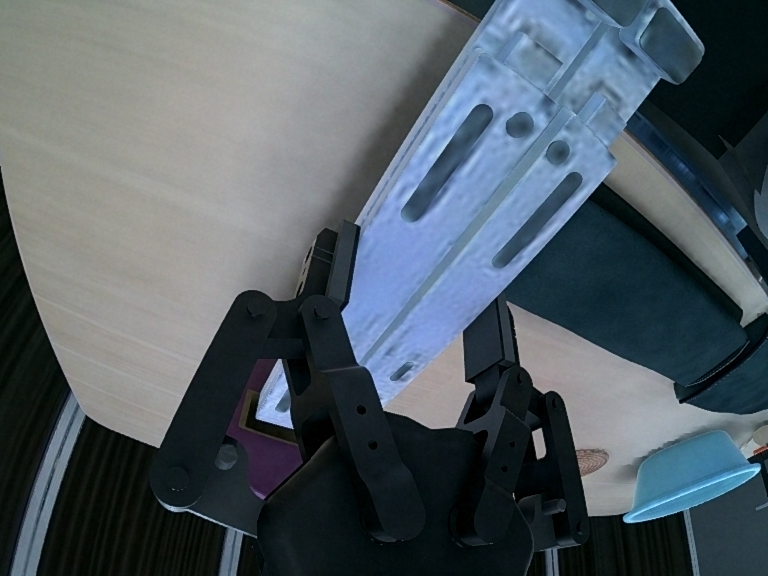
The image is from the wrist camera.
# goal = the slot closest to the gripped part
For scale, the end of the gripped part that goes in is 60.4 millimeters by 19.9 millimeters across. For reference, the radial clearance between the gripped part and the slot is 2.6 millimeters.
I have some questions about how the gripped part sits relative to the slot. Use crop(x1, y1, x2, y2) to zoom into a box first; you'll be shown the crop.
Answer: crop(110, 100, 540, 530)
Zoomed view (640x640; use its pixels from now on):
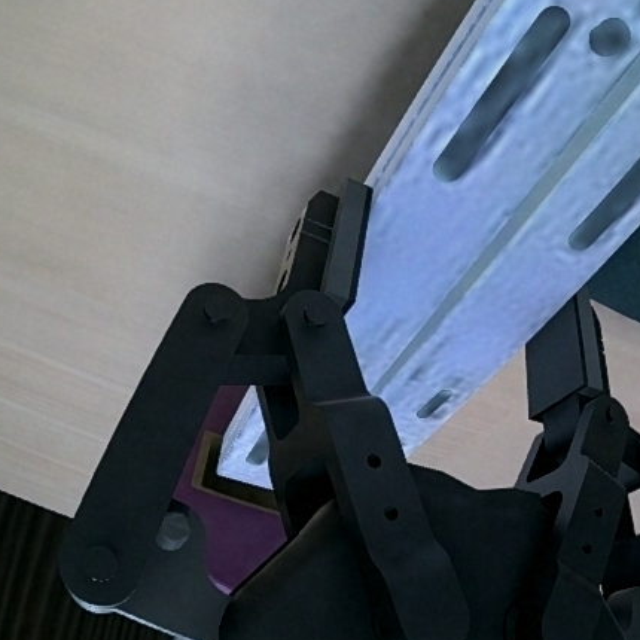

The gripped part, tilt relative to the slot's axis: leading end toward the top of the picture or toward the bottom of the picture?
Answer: down

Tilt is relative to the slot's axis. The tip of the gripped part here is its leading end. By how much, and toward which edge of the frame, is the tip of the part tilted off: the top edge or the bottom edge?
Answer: 4° toward the bottom edge

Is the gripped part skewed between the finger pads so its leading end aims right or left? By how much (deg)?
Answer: 0°

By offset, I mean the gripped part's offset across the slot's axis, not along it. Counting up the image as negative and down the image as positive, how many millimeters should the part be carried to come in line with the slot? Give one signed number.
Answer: +1.8 mm

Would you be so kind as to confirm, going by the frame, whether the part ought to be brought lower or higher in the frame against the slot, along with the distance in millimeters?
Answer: Lower, 1.8 mm
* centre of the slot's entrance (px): (276, 484)
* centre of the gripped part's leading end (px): (286, 473)
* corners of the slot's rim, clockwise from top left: (212, 435), (344, 479), (338, 528), (200, 486)
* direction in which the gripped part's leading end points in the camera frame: [-0.47, 0.64, 0.60]
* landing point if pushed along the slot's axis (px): (278, 480)
